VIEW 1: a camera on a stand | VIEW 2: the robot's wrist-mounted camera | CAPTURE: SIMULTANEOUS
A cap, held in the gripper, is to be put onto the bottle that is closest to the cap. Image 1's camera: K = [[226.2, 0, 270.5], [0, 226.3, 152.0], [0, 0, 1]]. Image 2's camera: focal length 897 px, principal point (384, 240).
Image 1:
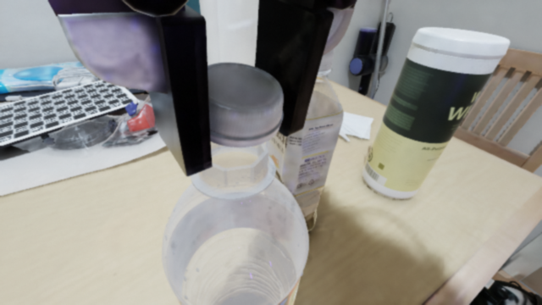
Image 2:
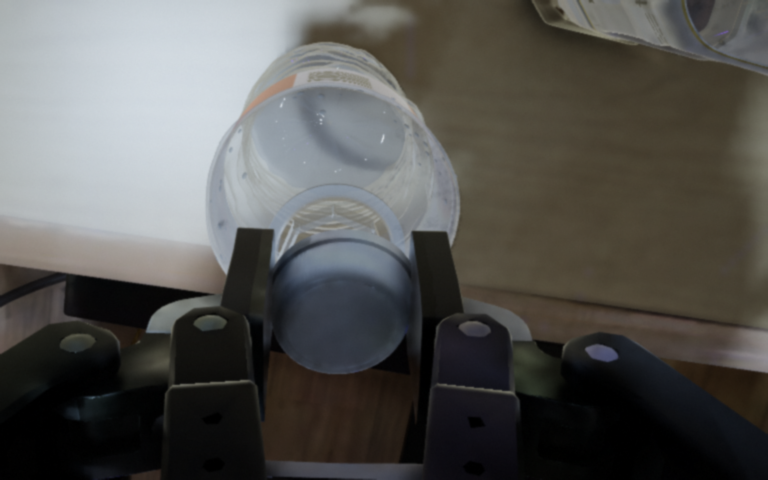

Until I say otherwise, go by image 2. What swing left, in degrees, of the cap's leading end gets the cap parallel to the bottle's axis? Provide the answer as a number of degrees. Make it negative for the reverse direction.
2

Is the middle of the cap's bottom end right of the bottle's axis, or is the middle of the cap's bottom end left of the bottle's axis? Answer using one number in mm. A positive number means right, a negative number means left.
1.5

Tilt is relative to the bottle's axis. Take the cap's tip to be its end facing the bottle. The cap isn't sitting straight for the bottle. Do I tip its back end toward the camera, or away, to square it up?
Toward

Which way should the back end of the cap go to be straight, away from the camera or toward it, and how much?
Toward the camera, 15 degrees.

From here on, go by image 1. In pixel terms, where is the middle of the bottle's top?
(233, 147)

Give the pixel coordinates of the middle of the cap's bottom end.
(236, 115)

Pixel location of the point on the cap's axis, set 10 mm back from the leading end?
(239, 88)

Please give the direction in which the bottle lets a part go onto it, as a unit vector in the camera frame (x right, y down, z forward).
[-0.05, 0.80, 0.59]

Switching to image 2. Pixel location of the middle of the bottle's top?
(333, 268)

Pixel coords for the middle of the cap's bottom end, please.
(342, 288)

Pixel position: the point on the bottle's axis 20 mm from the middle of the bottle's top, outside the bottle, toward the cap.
(335, 302)

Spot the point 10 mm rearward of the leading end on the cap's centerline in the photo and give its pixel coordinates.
(342, 318)

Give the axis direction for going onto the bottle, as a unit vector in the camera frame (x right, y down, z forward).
[-0.07, -0.29, 0.96]

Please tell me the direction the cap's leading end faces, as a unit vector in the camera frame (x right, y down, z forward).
[-0.04, -0.53, 0.84]

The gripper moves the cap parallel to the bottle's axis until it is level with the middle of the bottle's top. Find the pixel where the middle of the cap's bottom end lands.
(340, 269)

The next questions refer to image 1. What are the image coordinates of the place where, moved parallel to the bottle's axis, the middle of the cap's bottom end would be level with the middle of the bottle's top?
(237, 146)
